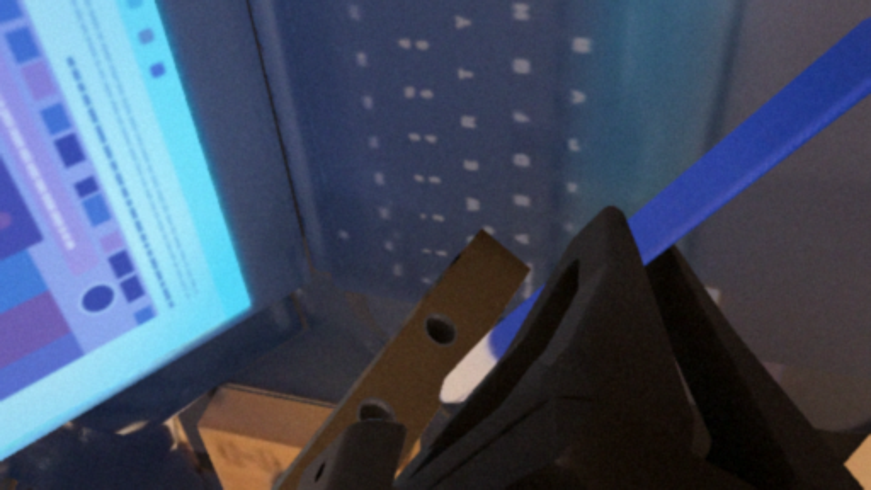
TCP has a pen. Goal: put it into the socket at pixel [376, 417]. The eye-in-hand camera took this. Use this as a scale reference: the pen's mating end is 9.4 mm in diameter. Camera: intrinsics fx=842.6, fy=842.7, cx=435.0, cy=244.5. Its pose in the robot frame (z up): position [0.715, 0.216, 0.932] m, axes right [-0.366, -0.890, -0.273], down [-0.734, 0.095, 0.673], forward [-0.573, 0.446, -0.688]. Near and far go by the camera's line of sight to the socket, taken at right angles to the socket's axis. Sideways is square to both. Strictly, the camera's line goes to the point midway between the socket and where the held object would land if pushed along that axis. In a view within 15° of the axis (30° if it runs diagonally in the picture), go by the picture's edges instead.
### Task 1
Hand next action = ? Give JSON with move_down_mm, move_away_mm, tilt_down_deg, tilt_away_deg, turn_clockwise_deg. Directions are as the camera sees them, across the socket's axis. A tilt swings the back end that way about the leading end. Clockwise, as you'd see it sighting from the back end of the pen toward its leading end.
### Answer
{"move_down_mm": -9.2, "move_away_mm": -11.6, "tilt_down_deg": -2, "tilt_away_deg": 2, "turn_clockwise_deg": 0}

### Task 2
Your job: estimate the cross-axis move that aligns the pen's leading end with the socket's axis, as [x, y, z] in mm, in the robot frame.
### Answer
[9.9, 8.2, 7.2]

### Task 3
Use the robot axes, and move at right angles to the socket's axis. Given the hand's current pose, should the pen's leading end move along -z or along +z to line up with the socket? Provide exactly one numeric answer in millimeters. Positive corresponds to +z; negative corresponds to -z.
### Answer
7.2

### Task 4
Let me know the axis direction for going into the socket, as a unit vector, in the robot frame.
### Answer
[-0.64, 0.77, 0.00]

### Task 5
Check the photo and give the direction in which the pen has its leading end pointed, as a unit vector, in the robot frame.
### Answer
[-0.62, 0.78, -0.04]
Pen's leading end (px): (443, 398)
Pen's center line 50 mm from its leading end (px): (539, 321)
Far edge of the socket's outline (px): (387, 406)
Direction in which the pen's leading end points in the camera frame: [-0.45, 0.51, 0.73]
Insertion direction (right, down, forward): [-0.45, 0.54, 0.71]
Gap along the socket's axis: 14.1 mm
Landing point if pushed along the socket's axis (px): (421, 417)
